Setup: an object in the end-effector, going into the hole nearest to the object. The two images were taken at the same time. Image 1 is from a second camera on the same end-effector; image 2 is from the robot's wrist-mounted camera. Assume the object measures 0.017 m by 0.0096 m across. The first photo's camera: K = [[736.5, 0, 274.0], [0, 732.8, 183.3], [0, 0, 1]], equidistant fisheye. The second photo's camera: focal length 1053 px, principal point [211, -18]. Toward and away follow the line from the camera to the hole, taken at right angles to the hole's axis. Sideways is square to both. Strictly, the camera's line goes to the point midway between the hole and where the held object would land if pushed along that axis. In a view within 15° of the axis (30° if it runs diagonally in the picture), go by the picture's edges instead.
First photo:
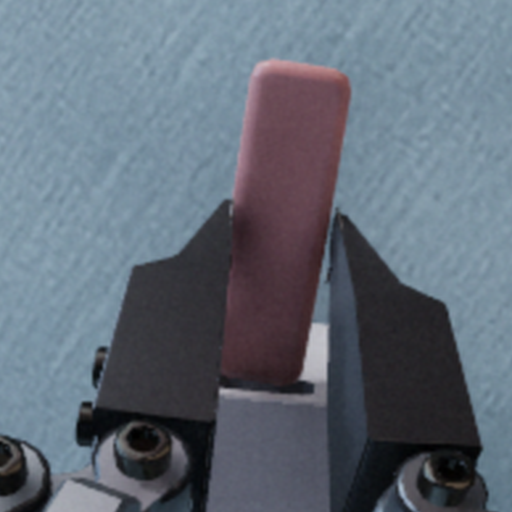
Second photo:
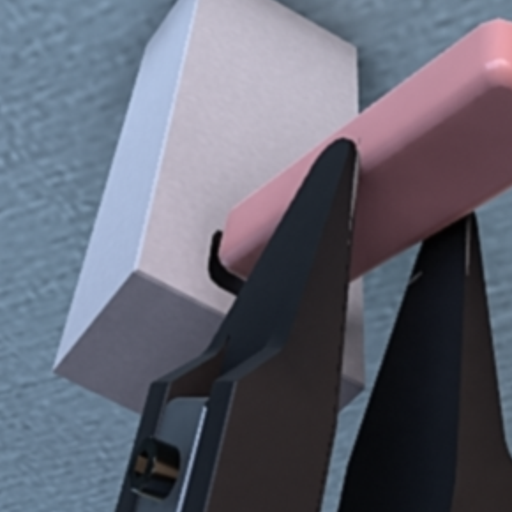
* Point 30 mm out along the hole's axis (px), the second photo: [383, 149]
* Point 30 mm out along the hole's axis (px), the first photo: [275, 224]
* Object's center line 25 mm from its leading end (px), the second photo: [369, 192]
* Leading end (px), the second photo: [259, 264]
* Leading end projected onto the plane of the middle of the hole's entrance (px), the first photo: [254, 382]

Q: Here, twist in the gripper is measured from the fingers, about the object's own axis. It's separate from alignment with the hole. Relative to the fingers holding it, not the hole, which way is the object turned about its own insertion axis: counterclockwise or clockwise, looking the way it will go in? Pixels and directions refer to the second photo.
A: Clockwise
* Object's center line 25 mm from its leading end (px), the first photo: [275, 247]
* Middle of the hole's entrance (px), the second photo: [264, 279]
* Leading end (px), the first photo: [255, 374]
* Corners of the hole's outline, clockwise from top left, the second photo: [213, 224], [317, 279], [316, 337], [205, 280]
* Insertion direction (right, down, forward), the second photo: [-0.51, 0.72, 0.48]

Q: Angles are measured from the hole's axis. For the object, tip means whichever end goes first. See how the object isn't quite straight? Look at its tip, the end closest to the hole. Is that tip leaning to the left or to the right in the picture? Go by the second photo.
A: Left

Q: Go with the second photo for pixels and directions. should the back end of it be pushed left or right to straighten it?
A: left

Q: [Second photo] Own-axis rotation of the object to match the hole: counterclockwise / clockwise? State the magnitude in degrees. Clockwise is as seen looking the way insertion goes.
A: 2.0 degrees clockwise
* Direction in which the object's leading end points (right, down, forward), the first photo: [-0.15, 0.97, 0.18]
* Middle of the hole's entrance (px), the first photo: [263, 384]

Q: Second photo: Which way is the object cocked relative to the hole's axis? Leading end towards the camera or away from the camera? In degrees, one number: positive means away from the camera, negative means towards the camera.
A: 8.5

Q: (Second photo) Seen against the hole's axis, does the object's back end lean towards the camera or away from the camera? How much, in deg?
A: 8.5 degrees towards
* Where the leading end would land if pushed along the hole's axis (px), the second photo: [254, 270]
